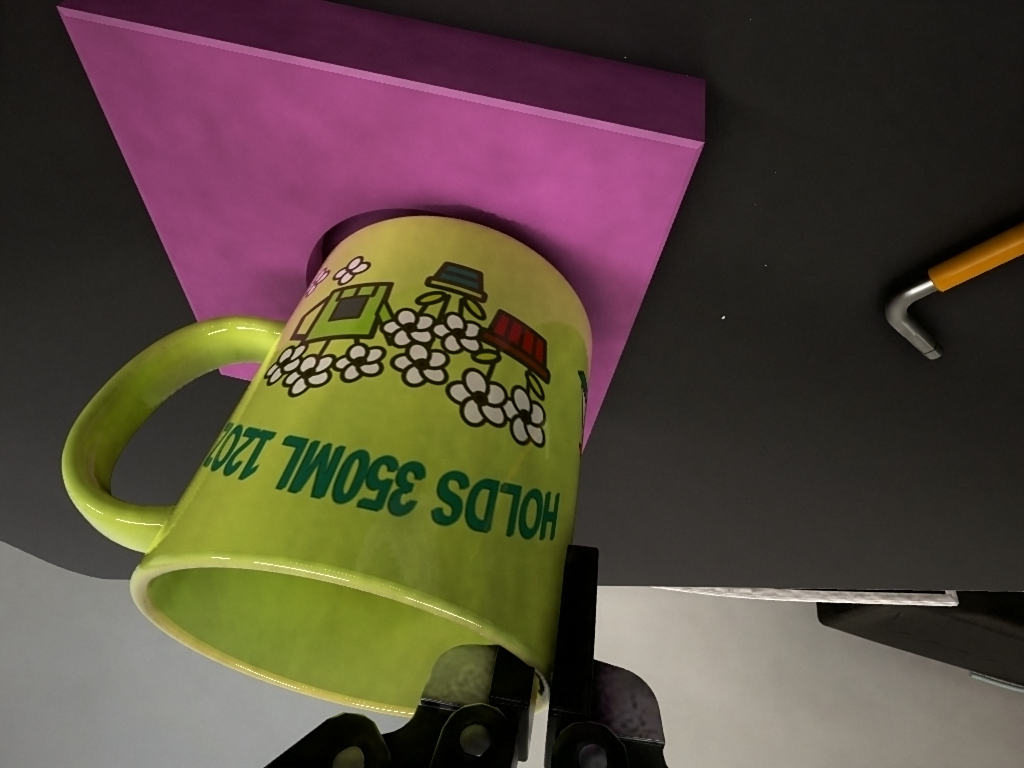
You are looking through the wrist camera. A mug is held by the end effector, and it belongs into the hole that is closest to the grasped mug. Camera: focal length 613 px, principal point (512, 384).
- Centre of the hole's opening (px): (435, 321)
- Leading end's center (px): (453, 332)
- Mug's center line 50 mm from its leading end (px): (408, 470)
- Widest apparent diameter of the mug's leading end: 281 px
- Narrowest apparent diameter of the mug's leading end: 195 px
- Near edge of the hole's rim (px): (469, 222)
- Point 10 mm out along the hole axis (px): (427, 344)
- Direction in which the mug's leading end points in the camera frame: [0.17, -0.74, 0.65]
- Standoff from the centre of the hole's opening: 0.83 cm
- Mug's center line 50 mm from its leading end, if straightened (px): (403, 474)
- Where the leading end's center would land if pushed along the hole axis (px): (460, 313)
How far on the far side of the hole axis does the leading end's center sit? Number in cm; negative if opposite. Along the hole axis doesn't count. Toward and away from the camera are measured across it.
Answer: -0.78
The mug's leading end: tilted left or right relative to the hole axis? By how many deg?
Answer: Left, 1°
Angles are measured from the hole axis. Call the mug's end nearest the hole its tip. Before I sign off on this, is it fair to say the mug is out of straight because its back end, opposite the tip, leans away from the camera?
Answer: No
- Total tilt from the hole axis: 4°
